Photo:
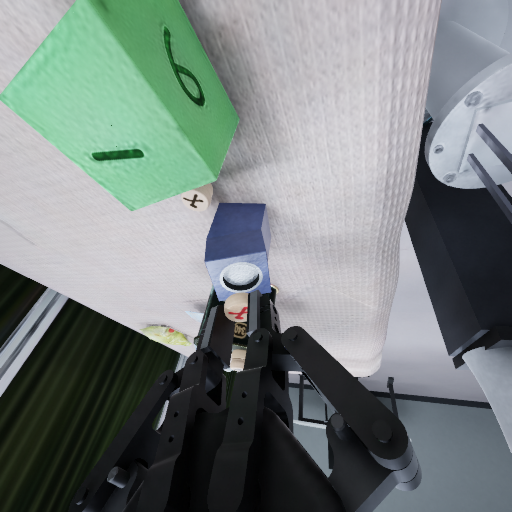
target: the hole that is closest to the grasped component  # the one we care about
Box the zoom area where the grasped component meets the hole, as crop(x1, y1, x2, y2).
crop(190, 250, 290, 350)
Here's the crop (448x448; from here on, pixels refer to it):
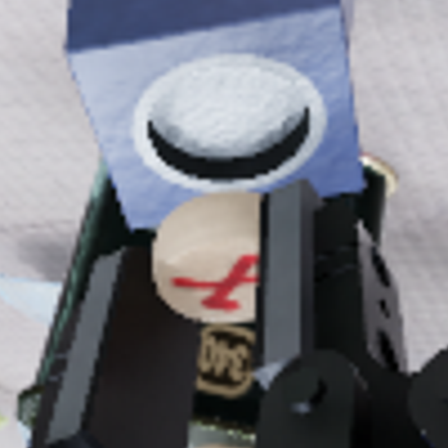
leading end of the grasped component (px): [229, 231]
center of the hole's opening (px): [229, 127]
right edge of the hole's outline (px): [310, 120]
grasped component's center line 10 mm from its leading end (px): [233, 284]
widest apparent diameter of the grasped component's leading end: 146 px
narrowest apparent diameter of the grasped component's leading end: 87 px
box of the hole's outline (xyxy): [147, 66, 310, 182]
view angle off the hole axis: 45 degrees
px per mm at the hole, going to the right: 5.7
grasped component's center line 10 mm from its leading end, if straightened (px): [233, 282]
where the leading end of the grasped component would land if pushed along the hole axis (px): [222, 141]
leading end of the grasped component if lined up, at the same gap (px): [237, 217]
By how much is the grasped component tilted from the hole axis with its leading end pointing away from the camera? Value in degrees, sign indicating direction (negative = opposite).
-3
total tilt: 3 degrees
